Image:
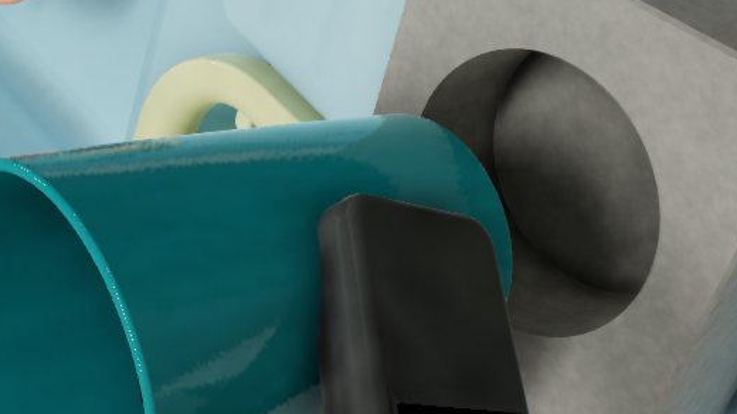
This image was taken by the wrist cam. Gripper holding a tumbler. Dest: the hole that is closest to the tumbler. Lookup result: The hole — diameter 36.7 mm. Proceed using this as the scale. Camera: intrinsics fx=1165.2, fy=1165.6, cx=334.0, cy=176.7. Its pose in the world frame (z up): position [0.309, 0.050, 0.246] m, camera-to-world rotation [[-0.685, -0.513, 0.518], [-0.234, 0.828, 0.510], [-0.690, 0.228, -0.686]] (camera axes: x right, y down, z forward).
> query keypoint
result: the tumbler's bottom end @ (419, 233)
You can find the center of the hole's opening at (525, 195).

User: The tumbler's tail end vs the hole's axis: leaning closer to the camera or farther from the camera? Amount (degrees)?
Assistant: farther, 3.3 degrees
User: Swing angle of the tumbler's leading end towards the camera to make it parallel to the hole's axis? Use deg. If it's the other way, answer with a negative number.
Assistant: -3.3
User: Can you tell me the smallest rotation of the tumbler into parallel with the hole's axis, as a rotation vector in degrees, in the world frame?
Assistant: [1, -4, 0]
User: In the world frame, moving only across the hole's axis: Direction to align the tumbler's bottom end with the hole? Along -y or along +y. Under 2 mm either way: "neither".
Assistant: -y
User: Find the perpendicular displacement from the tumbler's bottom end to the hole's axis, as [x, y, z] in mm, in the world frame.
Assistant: [-7.1, -7.6, 0.0]
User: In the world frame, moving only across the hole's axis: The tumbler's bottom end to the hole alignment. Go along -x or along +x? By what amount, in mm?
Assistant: -x, 7.1 mm
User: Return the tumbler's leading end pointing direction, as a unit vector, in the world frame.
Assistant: [-0.07, -0.02, -1.00]
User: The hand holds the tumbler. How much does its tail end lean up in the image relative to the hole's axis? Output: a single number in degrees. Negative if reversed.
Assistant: 2.2
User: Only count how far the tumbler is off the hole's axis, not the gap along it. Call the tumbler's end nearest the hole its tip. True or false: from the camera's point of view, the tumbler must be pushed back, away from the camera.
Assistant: False
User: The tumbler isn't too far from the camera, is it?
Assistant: Yes, it is.
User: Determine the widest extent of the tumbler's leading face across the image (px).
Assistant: 248 px
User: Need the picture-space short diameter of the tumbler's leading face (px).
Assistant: 169 px
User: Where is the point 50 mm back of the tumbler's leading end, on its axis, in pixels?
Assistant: (63, 357)
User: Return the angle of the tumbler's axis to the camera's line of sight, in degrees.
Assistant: 47.1 degrees
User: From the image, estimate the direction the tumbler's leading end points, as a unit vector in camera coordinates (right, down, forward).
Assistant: [0.74, -0.21, 0.64]
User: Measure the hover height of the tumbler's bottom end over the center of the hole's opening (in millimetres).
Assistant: 9.3 mm
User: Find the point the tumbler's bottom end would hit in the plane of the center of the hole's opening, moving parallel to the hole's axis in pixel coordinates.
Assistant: (464, 215)
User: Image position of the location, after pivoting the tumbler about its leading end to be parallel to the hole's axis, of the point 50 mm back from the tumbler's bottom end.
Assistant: (82, 370)
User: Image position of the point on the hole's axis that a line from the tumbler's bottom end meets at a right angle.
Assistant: (479, 214)
